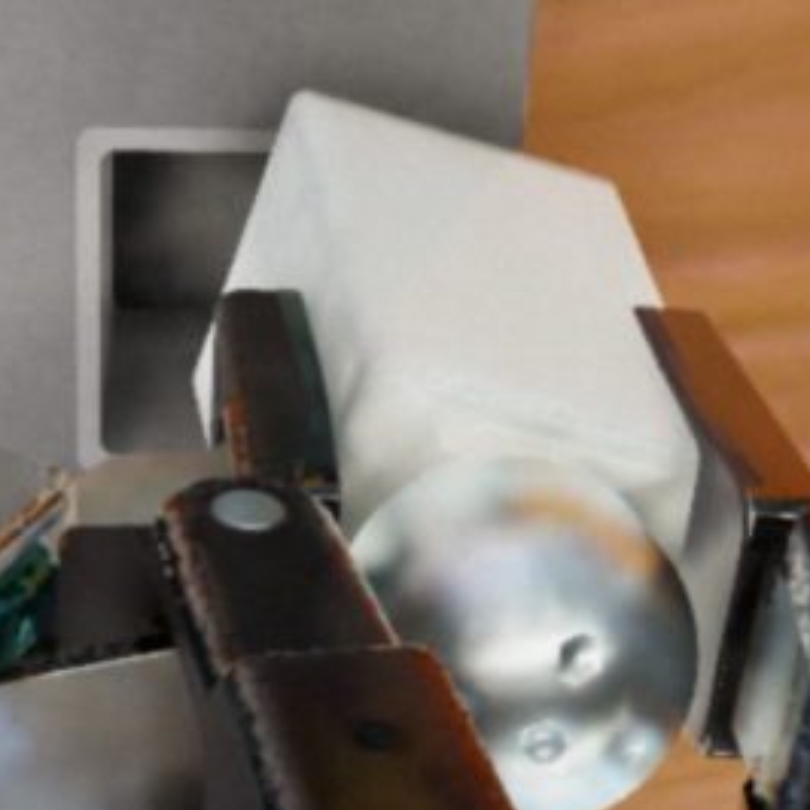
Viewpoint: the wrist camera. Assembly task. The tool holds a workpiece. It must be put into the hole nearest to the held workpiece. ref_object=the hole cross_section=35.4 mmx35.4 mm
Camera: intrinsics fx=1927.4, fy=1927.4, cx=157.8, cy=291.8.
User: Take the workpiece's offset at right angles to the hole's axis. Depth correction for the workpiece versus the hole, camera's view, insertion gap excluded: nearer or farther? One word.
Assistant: farther
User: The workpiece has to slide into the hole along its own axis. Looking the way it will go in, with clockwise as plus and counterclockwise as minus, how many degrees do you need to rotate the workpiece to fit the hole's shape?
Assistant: -16°
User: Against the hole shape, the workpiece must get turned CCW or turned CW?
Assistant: CCW
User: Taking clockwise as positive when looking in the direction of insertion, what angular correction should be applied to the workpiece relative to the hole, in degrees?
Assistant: -16°
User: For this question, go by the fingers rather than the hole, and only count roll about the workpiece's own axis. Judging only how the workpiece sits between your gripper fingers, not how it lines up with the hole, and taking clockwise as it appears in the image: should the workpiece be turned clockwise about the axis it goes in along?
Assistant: No
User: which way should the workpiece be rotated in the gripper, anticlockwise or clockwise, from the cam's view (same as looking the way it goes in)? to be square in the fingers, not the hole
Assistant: anticlockwise
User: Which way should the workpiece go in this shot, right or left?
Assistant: It should go left.
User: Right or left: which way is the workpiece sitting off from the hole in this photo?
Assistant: right
